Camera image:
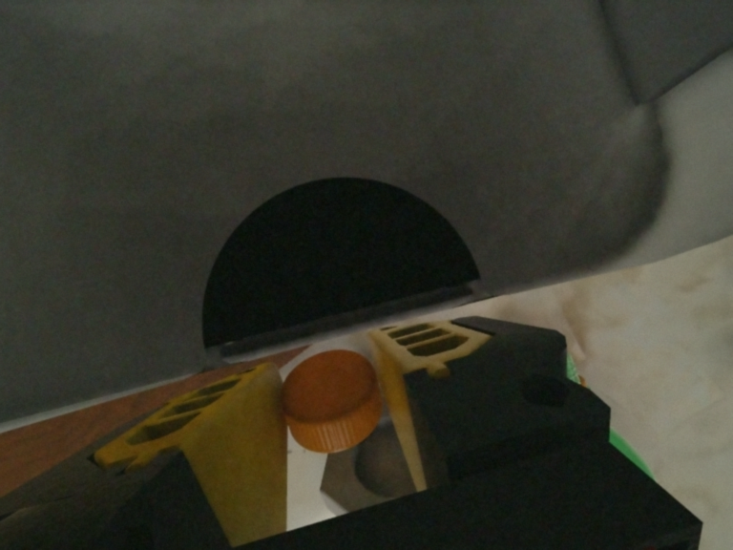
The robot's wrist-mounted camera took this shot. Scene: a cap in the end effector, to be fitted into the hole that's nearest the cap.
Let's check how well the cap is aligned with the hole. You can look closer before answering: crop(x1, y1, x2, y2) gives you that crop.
crop(180, 280, 450, 550)
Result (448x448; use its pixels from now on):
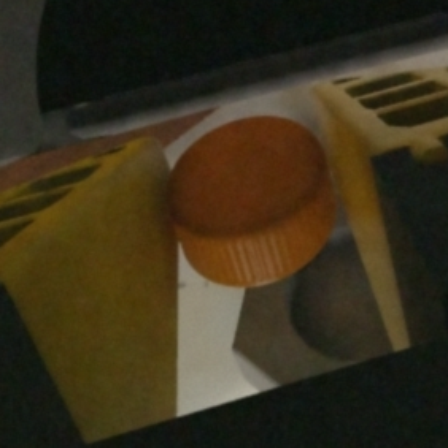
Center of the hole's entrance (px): [353, 286]
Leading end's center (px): [259, 215]
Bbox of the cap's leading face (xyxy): [181, 158, 337, 288]
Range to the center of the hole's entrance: 14.6 cm
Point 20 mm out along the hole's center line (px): [342, 231]
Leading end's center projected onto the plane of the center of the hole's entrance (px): [290, 311]

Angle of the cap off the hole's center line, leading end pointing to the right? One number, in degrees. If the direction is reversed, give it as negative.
0.3

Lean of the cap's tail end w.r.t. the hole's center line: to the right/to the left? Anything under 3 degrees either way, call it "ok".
ok

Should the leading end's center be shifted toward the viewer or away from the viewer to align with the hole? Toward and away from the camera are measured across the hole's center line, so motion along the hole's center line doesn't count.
Away

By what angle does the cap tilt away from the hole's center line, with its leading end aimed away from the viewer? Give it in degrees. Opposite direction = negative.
-4.2

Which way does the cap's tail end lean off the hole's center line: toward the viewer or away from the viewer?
Away
